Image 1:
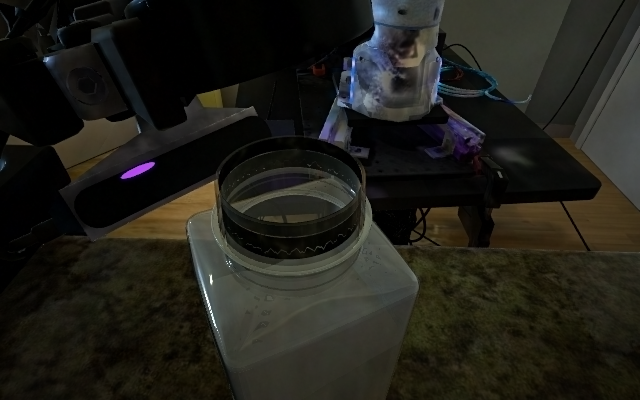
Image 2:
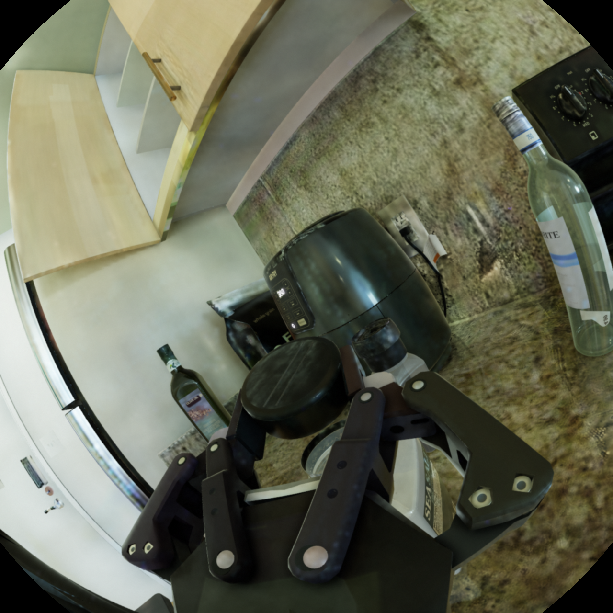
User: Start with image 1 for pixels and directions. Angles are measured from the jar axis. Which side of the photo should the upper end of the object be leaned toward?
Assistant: The right.

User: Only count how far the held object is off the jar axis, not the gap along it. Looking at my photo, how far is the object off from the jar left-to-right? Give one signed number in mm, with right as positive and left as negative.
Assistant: -4 mm

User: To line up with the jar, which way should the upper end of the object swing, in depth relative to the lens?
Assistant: Toward the lens
